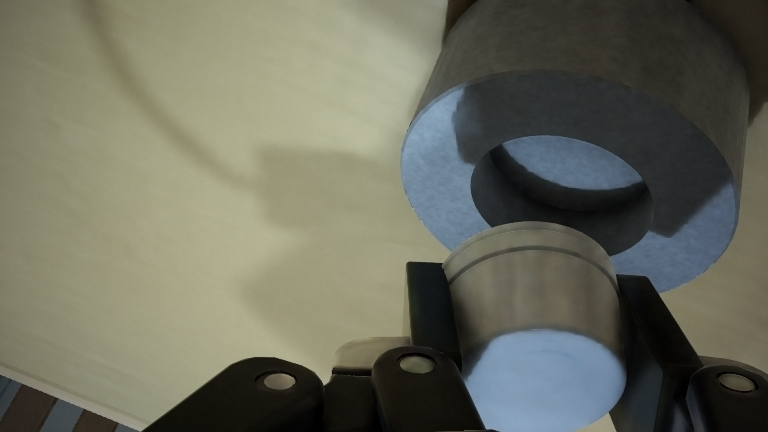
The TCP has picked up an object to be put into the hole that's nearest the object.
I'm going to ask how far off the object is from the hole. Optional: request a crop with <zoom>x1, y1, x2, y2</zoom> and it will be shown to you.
<zoom>400, 50, 760, 410</zoom>
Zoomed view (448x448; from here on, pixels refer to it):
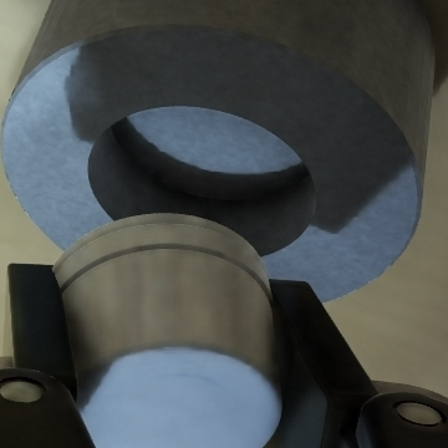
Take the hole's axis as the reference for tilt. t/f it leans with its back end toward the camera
true
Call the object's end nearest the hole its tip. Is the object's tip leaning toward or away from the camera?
It's leaning away from the camera.
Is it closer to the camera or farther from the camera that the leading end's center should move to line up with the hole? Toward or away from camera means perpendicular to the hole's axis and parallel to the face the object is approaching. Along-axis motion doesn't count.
closer
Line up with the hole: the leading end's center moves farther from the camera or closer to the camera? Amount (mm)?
0.7 mm closer
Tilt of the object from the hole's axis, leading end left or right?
left
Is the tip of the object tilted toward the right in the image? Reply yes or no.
no
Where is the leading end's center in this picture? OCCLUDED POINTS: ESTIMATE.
(155, 294)
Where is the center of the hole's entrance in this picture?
(198, 189)
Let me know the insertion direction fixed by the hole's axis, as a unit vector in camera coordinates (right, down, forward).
[0.30, -0.74, 0.60]
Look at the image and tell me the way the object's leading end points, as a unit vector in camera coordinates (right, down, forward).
[0.03, -0.66, 0.75]
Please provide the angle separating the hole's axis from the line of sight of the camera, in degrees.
49
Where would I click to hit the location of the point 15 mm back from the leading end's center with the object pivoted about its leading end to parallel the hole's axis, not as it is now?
(132, 379)
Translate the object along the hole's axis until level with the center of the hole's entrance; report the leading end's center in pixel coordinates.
(183, 188)
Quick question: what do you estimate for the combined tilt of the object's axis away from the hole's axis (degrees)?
19
